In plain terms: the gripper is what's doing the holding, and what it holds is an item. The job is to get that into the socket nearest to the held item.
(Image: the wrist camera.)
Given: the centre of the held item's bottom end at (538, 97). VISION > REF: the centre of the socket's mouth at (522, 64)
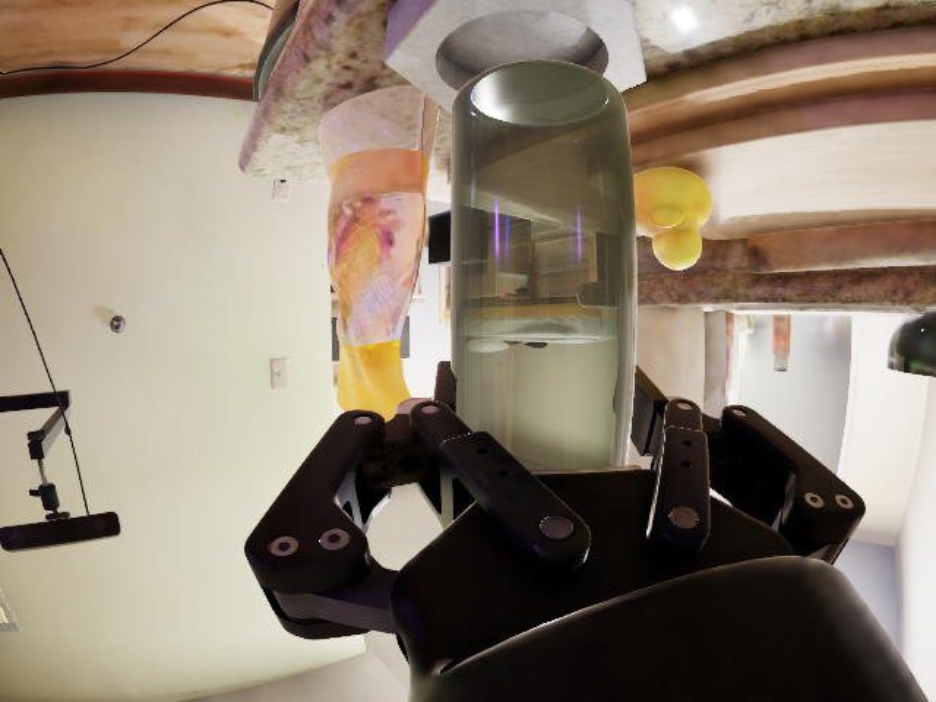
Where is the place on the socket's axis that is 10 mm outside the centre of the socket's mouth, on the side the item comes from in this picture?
(523, 83)
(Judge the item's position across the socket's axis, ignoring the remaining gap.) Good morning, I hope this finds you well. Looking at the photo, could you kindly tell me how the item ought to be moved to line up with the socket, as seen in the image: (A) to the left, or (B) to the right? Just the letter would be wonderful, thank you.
A
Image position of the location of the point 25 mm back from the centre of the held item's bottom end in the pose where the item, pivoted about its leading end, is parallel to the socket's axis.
(542, 152)
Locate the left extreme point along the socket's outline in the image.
(437, 72)
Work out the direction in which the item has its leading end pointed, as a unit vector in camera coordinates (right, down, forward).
[0.00, -1.00, -0.10]
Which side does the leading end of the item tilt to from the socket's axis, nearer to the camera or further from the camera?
nearer
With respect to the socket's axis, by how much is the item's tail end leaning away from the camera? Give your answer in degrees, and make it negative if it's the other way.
2
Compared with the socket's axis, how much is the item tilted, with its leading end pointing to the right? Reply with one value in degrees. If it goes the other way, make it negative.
1
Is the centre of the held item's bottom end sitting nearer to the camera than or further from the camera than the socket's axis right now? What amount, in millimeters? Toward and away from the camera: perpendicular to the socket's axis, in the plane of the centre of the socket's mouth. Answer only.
1.3 mm further
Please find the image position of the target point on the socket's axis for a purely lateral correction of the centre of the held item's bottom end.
(524, 96)
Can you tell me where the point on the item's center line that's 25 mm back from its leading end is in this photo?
(541, 152)
